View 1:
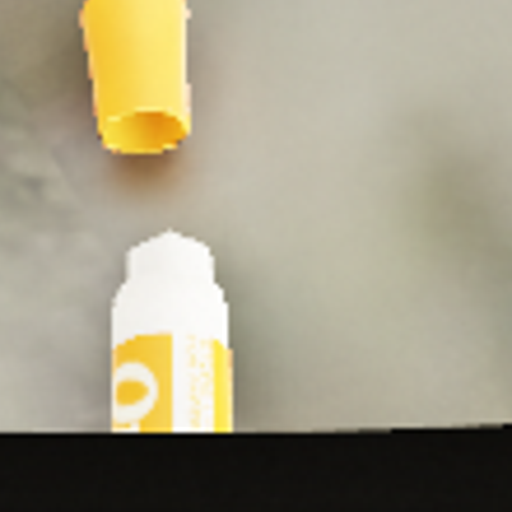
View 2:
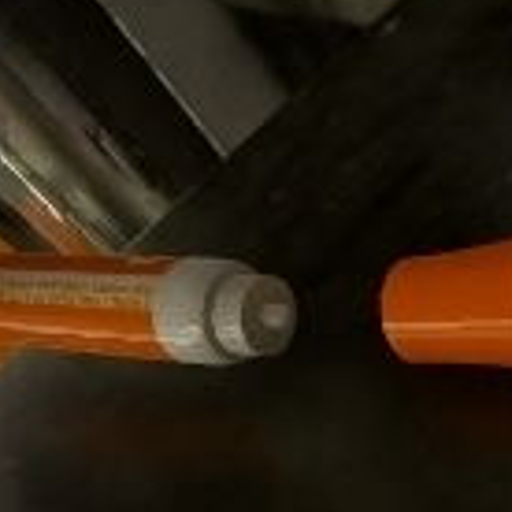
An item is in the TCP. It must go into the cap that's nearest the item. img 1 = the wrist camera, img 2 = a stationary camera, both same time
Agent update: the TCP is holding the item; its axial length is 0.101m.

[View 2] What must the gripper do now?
Tilt the item's rear end 6 deg toward the bottom of the picture, pivoting on its leading end. Move the item 3.9 mm away from the viewer. Then guide it straight in.
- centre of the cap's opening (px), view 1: (143, 131)
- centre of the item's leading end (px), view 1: (169, 232)
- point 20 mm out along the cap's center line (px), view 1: (153, 244)
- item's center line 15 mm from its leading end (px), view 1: (170, 323)
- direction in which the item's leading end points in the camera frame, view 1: [0.00, -0.86, 0.50]
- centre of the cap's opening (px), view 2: (412, 310)
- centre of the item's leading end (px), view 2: (290, 317)
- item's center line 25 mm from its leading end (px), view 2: (171, 309)
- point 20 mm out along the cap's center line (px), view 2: (305, 317)
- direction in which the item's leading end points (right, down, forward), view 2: [0.88, 0.06, -0.48]
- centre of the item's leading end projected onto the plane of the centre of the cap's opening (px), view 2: (396, 310)
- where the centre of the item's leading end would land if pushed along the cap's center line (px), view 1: (158, 122)

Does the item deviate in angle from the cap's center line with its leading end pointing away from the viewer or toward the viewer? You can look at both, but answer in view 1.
away
